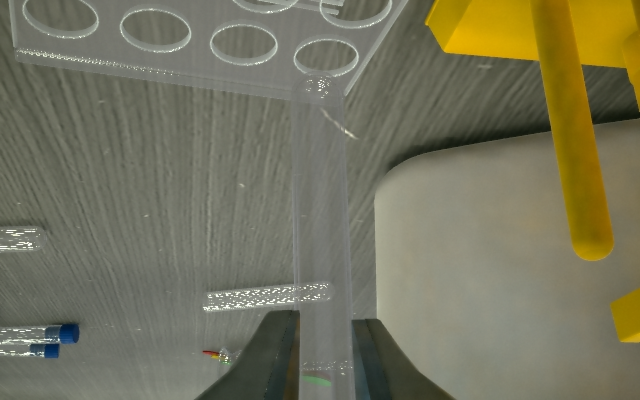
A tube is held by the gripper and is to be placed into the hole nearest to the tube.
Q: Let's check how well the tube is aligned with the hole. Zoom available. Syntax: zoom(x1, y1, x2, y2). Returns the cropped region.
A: zoom(160, 10, 400, 250)
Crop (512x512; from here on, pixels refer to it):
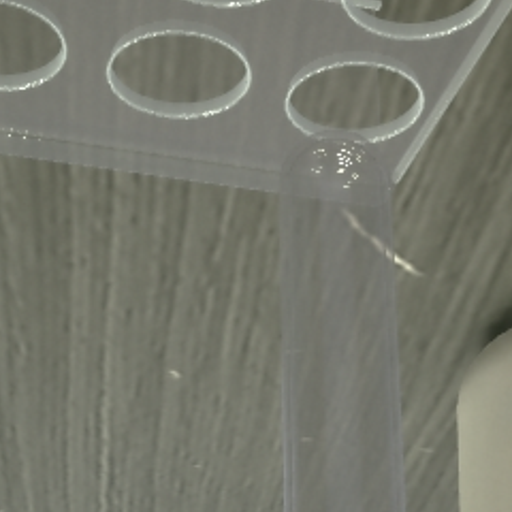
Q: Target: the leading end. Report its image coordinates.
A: (333, 134)
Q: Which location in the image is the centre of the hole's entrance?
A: (354, 105)
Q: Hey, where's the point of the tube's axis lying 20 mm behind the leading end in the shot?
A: (339, 319)
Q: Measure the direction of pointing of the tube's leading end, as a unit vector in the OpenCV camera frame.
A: [-0.03, -0.97, 0.24]
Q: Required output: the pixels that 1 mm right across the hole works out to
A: 9.6
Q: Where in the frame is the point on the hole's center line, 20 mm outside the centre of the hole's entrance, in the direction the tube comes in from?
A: (362, 274)
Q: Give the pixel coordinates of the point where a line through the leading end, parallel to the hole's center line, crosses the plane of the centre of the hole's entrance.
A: (332, 107)
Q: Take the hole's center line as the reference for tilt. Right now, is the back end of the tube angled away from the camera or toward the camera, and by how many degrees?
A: Away from the camera, 10 degrees
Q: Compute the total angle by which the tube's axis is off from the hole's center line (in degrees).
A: 10
